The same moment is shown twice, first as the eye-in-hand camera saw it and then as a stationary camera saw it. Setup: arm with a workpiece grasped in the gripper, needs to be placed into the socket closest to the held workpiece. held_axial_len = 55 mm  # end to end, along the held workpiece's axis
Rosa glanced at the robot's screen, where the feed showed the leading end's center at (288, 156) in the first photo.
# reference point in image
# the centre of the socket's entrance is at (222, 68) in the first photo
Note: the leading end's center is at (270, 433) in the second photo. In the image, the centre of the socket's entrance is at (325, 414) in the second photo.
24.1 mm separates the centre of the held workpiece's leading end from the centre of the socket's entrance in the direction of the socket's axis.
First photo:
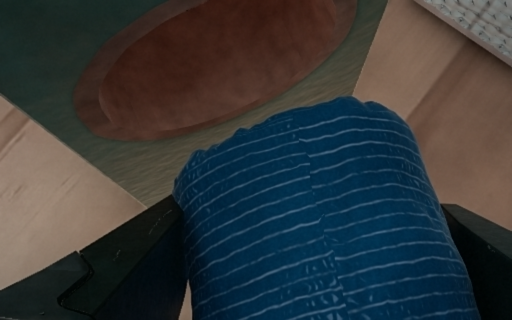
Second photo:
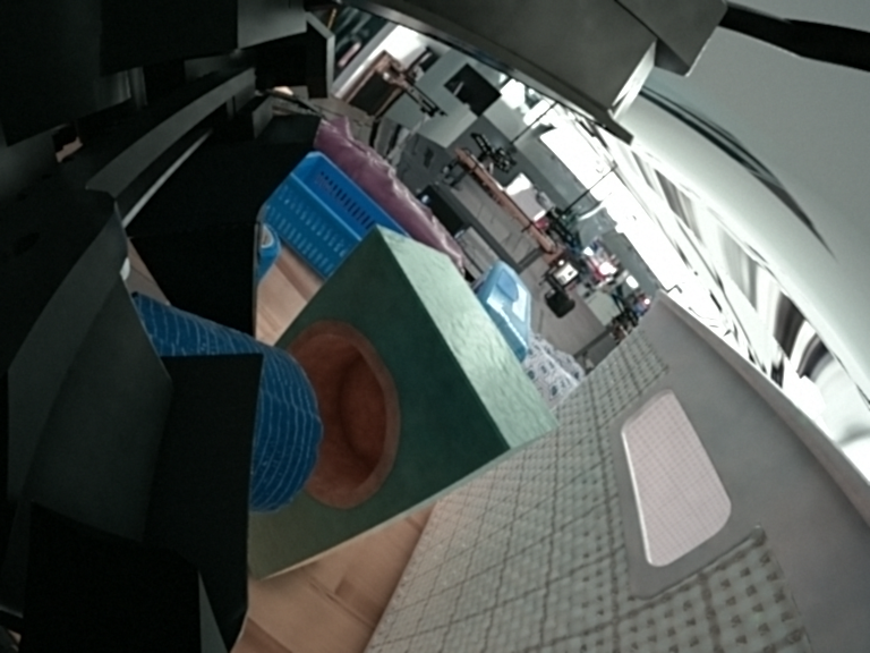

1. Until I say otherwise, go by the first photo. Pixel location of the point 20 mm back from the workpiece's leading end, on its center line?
(312, 248)

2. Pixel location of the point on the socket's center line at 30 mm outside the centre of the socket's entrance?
(277, 191)

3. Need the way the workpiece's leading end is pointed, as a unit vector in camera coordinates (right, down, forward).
[-0.20, -0.89, 0.41]

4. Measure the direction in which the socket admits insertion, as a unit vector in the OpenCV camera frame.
[-0.39, -0.88, 0.25]

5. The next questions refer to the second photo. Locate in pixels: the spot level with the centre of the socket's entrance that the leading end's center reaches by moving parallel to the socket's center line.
(330, 427)

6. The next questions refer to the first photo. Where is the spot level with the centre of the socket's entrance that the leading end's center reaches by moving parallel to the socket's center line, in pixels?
(243, 59)

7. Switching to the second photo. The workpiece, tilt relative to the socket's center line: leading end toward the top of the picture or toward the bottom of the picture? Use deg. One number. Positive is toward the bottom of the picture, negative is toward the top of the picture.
14

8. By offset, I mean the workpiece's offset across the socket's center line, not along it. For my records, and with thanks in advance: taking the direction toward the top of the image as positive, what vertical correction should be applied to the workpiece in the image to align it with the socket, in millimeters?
+4.6 mm

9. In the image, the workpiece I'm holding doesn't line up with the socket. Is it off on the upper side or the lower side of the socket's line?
lower

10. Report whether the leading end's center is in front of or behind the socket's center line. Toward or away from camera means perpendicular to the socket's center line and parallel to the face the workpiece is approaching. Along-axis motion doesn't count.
in front

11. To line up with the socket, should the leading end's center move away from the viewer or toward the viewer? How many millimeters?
2.1 mm away

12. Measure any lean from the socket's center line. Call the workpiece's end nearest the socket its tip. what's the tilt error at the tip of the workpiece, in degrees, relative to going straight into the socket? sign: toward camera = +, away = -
-4°

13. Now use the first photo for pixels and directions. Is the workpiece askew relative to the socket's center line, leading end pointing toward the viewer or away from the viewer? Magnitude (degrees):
10 deg away
